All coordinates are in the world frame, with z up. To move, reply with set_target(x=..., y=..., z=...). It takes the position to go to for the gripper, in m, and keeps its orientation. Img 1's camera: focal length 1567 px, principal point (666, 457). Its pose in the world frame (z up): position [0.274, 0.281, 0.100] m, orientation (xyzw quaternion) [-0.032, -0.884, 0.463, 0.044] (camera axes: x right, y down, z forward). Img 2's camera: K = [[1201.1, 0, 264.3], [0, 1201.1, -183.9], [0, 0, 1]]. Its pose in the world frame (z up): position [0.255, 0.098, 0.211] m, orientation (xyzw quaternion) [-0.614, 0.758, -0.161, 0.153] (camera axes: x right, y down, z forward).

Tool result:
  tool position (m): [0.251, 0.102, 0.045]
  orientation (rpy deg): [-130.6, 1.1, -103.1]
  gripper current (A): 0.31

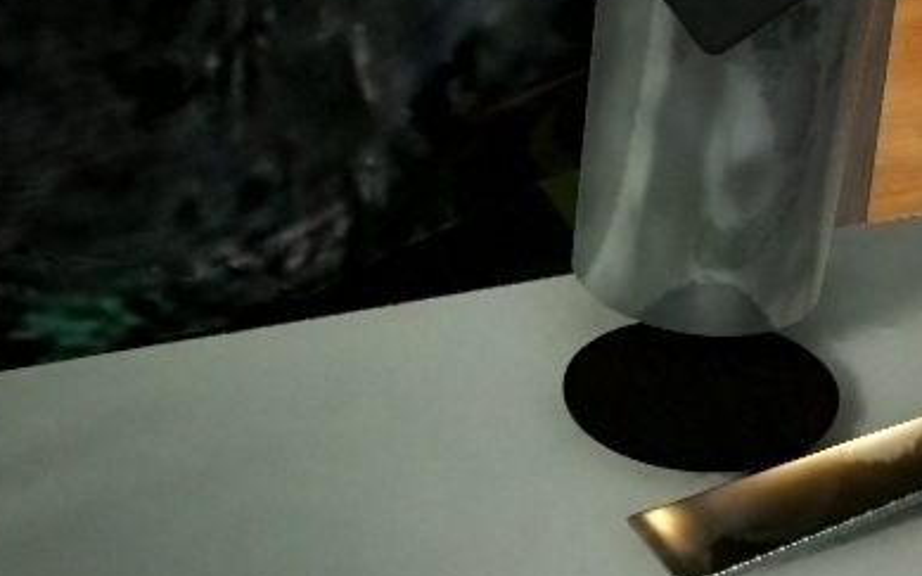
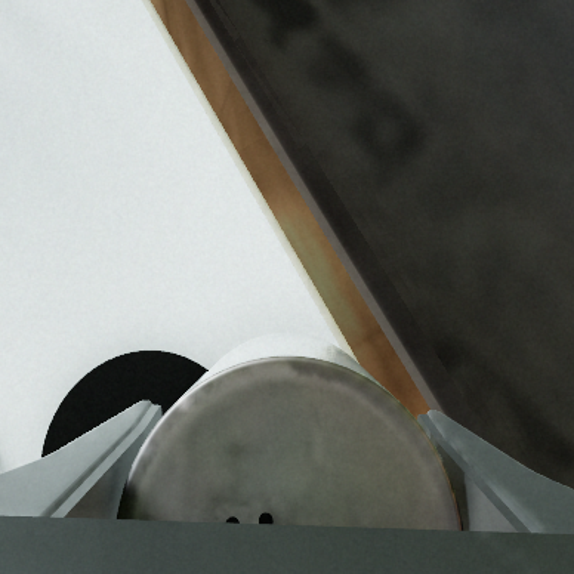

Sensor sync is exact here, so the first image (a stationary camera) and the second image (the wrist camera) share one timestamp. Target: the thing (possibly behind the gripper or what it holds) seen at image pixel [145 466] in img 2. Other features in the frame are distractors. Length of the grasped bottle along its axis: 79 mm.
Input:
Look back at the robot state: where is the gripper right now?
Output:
[0.251, 0.102, 0.045]
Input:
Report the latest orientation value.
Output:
[-130.6, 1.1, -103.1]
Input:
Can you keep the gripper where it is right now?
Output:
set_target(x=0.251, y=0.102, z=0.045)
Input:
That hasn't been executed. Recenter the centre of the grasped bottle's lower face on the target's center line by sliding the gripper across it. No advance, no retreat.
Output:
set_target(x=0.253, y=0.124, z=0.045)
